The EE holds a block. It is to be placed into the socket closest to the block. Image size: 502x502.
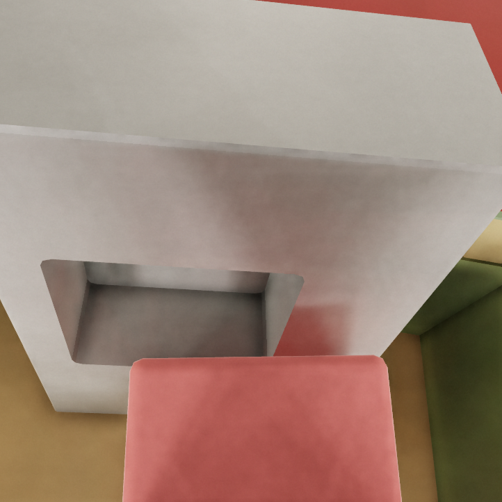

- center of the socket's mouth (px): (172, 325)
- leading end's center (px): (256, 369)
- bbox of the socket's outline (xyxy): [37, 258, 307, 372]
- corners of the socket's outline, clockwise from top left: (37, 258), (307, 275), (266, 372), (73, 363)
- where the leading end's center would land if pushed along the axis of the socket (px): (256, 342)
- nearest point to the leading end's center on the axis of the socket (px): (170, 353)
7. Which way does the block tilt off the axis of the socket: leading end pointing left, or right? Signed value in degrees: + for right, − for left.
-1
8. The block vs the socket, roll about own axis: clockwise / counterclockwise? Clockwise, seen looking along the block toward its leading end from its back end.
counterclockwise
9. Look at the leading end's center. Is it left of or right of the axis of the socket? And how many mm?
right, 24.3 mm
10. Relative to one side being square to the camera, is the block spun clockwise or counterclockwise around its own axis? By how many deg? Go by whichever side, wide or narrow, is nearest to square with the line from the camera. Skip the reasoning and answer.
clockwise, 1°
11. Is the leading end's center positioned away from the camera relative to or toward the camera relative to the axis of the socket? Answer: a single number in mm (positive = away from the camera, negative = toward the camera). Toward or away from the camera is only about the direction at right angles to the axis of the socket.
10.3
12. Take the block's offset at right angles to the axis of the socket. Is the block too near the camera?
No
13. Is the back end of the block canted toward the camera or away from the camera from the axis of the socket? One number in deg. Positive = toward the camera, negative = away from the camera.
-16
